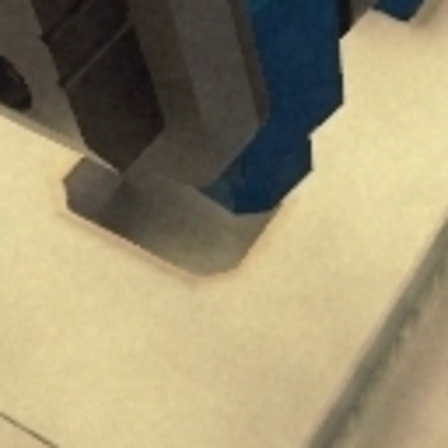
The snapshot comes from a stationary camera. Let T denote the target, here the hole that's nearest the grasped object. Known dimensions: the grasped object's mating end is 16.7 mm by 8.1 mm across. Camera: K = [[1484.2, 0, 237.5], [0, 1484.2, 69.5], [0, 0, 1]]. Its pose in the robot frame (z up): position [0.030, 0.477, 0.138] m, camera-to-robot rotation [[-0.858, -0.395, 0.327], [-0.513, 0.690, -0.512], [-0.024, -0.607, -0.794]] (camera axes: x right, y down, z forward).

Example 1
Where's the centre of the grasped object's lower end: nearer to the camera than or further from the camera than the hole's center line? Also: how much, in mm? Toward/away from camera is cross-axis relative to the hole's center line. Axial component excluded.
6 mm nearer
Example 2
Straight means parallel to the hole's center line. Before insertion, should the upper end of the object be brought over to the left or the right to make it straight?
right
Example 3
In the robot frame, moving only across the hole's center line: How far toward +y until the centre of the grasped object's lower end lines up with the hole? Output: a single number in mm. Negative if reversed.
-2
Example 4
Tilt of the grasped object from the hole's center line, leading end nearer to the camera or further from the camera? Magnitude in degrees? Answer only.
5.6° nearer
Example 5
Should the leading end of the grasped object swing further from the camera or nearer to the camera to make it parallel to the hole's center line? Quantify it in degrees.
5.6° further
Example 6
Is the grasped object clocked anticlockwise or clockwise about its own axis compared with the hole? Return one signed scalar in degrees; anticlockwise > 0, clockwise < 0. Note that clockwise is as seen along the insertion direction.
-10.9
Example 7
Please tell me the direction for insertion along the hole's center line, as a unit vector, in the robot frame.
[0.00, 0.00, -1.00]
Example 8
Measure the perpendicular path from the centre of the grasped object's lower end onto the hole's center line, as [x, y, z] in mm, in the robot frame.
[7.1, -1.7, 0.0]
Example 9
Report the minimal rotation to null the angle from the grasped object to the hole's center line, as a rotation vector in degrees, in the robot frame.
[-2, -7, 0]
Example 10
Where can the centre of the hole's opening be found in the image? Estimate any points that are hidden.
(165, 200)
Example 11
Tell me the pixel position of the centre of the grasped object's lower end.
(212, 152)
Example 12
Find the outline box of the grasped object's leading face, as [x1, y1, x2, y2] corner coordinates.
[131, 88, 313, 215]
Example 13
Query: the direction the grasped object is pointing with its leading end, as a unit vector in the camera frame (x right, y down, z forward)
[0.10, 0.67, 0.73]
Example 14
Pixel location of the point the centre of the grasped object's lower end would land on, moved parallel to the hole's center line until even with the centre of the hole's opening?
(219, 244)
